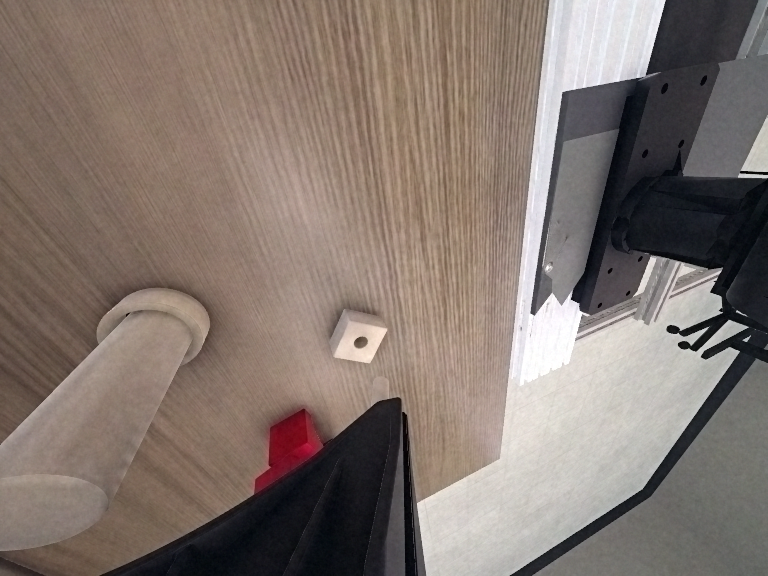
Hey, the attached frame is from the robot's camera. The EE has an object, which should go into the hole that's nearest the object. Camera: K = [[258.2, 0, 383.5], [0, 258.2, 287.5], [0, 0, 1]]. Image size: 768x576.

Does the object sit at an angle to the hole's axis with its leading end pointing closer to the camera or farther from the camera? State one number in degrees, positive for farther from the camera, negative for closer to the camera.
11

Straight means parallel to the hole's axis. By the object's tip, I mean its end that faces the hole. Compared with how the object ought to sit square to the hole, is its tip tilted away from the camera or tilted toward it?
Away from the camera

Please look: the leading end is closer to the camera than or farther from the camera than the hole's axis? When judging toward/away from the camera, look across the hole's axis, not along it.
Farther

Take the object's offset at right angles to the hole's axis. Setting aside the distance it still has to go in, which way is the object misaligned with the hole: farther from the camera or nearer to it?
Farther

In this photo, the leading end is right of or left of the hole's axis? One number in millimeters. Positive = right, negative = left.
1.7
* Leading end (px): (380, 382)
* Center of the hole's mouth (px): (361, 342)
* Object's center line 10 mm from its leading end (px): (380, 395)
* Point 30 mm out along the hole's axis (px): (374, 374)
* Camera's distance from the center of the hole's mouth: 17.7 cm
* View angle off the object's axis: 41 deg
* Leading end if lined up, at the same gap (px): (375, 377)
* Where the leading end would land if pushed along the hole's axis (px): (365, 347)
